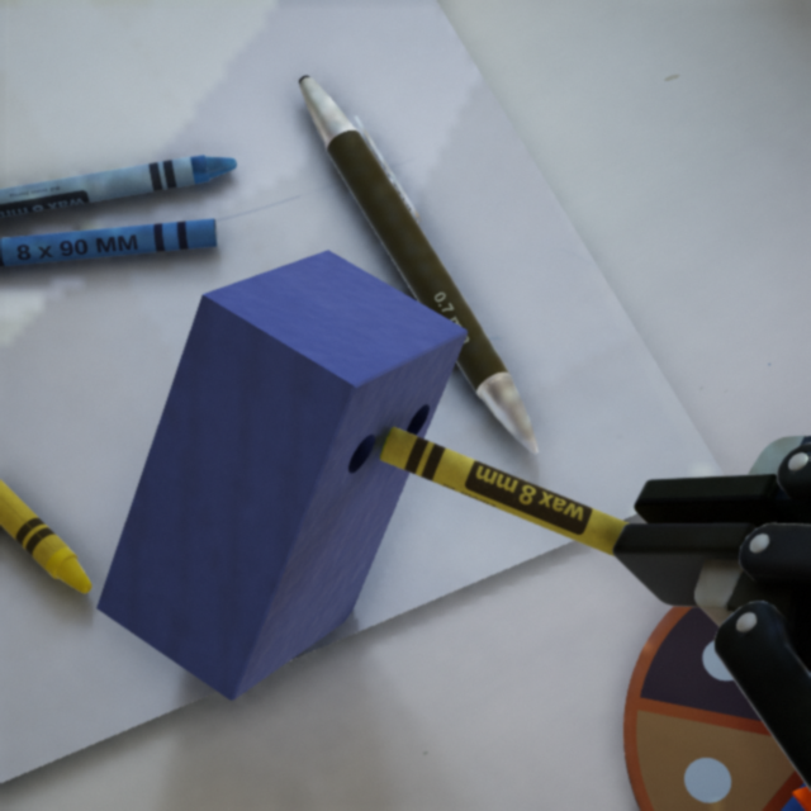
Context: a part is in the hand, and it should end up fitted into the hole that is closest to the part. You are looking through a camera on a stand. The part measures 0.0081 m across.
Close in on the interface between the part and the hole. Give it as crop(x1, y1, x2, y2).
crop(280, 330, 510, 560)
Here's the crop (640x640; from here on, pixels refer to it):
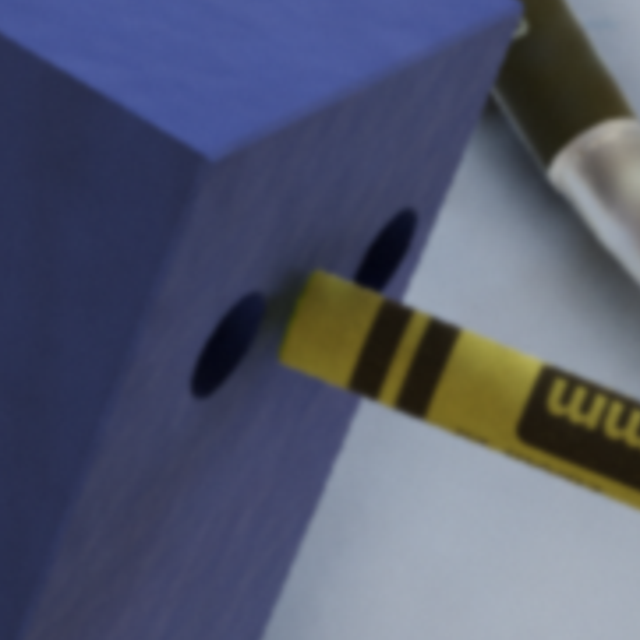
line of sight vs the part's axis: 86°
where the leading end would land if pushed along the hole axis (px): (279, 304)

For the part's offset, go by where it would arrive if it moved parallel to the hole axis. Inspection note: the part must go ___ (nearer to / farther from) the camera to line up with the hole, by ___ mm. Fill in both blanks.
Nearer to, 5.7 mm

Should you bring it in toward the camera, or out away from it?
In toward the camera
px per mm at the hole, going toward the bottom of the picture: 12.7
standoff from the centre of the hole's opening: 1.6 mm
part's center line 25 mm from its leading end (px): (586, 433)

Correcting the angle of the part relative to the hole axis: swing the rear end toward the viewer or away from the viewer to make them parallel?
toward

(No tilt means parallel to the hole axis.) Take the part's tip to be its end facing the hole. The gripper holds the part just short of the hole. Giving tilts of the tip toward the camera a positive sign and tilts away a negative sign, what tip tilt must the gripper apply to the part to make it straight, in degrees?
-14°
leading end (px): (295, 314)
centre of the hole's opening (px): (227, 345)
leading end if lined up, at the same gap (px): (244, 355)
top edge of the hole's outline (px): (260, 291)

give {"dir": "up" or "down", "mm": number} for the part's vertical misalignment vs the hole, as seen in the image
{"dir": "up", "mm": 4.9}

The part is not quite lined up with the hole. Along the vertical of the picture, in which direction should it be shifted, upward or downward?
Downward
